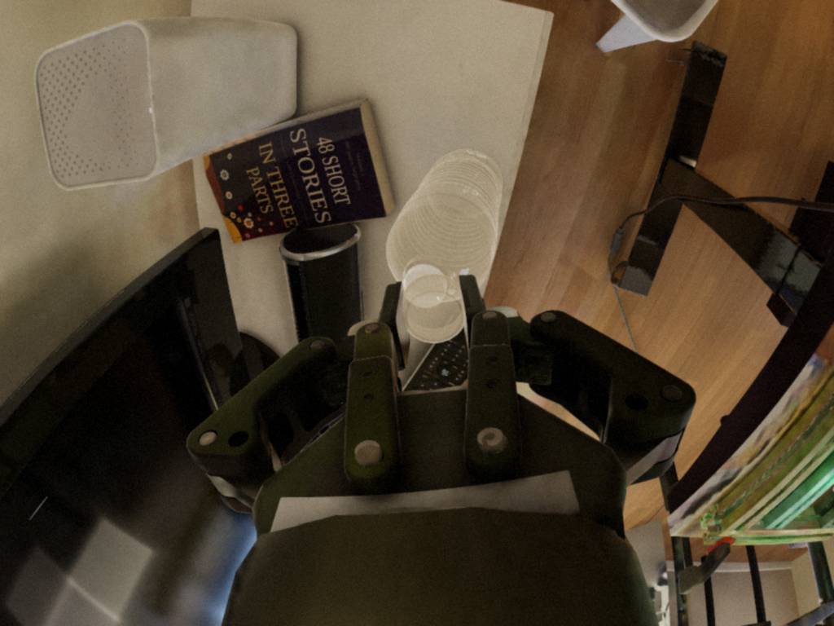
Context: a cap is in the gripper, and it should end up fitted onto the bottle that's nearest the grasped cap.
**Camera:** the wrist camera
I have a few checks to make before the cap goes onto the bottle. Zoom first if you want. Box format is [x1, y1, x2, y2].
[350, 220, 510, 380]
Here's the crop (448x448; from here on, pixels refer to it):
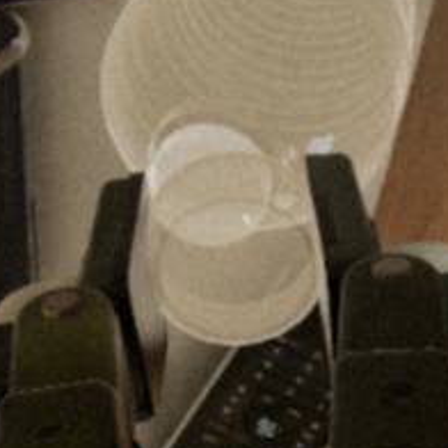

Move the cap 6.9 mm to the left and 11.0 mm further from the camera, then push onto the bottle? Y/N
No. Tilt the cap's tail end 9° to the left and 10° further from the camera, pivoting on its leading end. Then make that move, and push it straight on.

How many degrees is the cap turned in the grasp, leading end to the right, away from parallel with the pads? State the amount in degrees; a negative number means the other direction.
0
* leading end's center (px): (234, 234)
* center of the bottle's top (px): (204, 195)
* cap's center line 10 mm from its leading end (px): (235, 266)
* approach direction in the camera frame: [0.23, -0.57, 0.79]
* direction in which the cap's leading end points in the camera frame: [0.03, -0.49, 0.87]
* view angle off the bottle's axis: 34°
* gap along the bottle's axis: 23.0 mm
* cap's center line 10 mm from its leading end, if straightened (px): (221, 271)
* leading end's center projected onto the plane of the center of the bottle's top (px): (260, 159)
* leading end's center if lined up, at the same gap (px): (173, 270)
